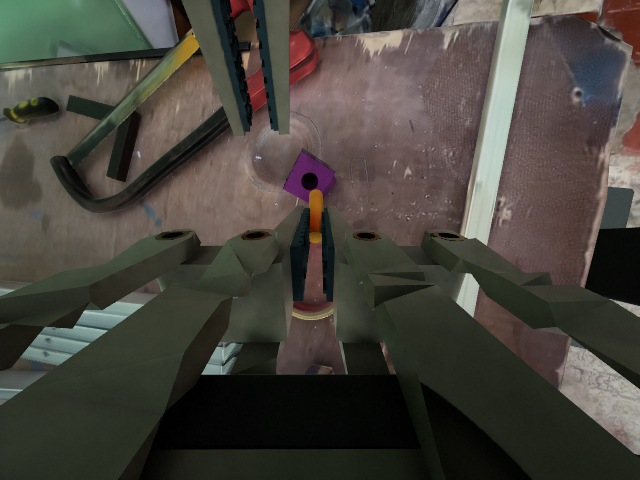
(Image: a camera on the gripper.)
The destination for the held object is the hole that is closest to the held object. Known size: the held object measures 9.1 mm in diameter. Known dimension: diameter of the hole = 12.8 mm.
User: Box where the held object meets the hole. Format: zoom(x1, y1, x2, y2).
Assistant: zoom(260, 150, 360, 250)
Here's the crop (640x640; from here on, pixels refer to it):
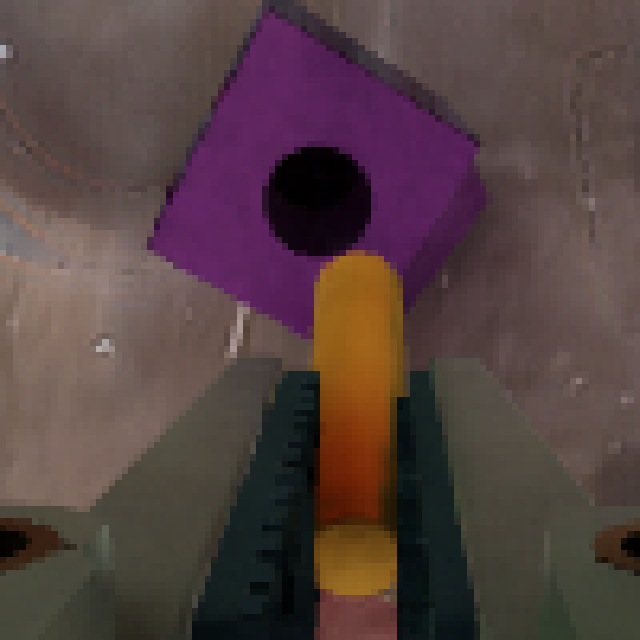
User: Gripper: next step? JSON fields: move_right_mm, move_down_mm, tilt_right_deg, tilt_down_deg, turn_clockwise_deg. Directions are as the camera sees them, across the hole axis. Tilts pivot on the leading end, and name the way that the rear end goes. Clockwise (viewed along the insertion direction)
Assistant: {"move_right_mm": -3.8, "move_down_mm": -4.3, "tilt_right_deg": 4, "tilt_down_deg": -15, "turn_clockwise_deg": 0}
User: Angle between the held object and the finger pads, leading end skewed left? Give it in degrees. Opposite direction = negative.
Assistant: 0
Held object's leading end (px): (358, 278)
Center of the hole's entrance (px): (318, 202)
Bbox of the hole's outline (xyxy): [263, 145, 373, 257]
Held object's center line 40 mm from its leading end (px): (354, 530)
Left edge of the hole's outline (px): (263, 203)
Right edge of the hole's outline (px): (373, 201)
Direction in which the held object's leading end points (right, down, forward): [-0.01, -0.70, 0.71]
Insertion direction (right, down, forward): [-0.07, -0.49, 0.87]
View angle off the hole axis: 12 deg
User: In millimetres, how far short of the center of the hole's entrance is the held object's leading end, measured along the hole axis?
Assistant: Hard to tell from nearly end-on: roughly 12 to 28 mm. A side view would settle it.
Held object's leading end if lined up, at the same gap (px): (322, 238)
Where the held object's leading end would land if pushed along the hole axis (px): (351, 239)
